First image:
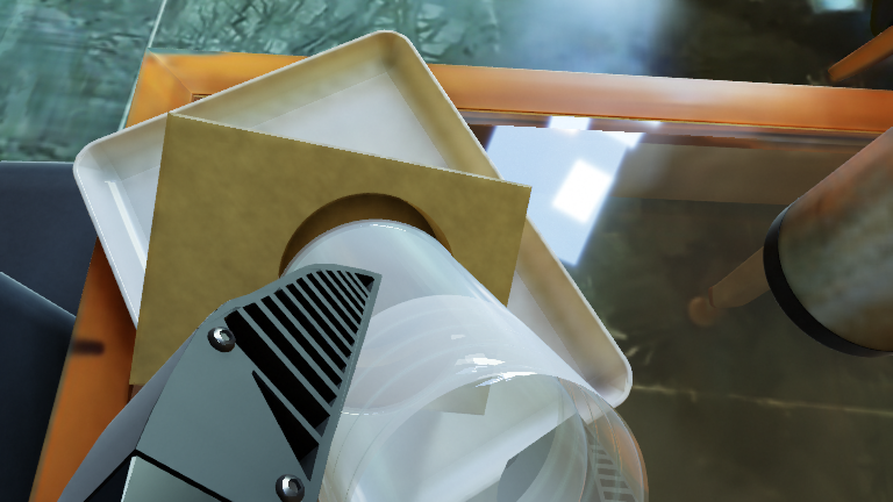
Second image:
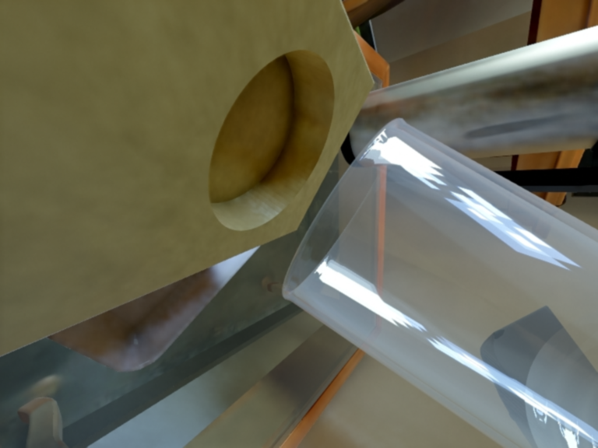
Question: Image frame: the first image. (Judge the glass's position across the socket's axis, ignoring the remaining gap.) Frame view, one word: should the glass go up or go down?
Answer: up
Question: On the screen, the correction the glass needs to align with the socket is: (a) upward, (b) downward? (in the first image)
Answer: (a) upward
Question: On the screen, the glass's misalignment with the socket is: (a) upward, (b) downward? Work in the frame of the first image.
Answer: (b) downward
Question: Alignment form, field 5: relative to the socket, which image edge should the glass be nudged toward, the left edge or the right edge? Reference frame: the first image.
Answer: Right edge
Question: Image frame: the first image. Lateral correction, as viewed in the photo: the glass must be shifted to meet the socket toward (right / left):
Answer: Right
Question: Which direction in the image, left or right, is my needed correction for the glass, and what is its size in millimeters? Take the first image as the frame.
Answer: Right, 3.2 mm
